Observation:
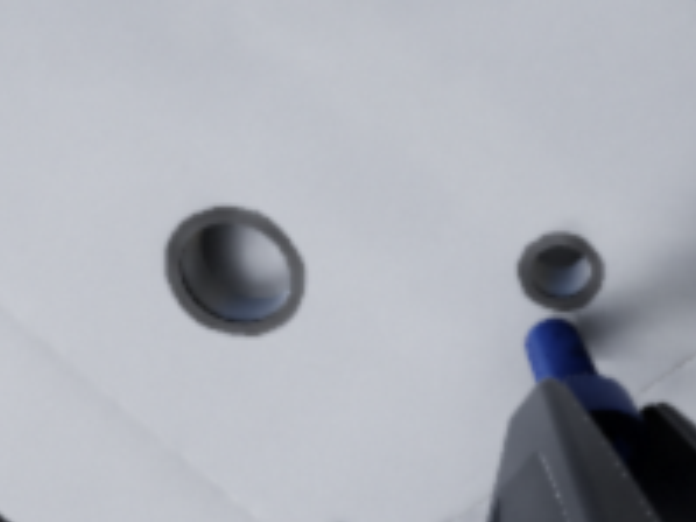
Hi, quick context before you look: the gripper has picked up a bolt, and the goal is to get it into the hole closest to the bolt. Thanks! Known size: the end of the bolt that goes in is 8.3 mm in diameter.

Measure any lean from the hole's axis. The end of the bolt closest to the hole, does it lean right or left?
It leans left.

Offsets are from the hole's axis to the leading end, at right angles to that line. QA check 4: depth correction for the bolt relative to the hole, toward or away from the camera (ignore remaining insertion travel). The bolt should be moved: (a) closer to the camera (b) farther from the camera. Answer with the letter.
a

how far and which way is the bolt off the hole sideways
1.4 mm left

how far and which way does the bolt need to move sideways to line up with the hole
1.4 mm right

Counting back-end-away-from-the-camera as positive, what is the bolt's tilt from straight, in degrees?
-4 degrees
